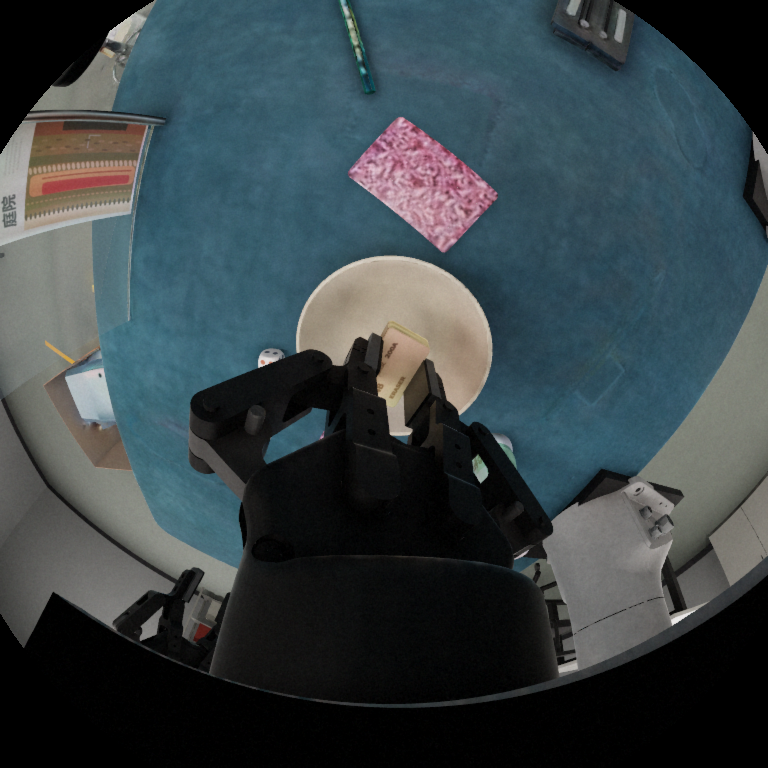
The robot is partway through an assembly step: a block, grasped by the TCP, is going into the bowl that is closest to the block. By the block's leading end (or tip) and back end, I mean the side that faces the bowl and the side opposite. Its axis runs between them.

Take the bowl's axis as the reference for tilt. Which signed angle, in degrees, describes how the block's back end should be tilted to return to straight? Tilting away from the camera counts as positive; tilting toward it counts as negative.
+3°
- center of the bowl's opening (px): (391, 358)
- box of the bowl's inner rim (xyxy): [299, 261, 488, 432]
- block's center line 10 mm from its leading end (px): (392, 368)
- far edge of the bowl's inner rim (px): (375, 430)
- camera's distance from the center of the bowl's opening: 17.7 cm
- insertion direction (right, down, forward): [0.12, -0.51, 0.85]
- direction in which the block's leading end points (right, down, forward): [0.01, -0.49, 0.87]
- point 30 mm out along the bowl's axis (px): (385, 384)
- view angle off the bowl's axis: 26°
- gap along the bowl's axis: 2 mm
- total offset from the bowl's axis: 1 mm
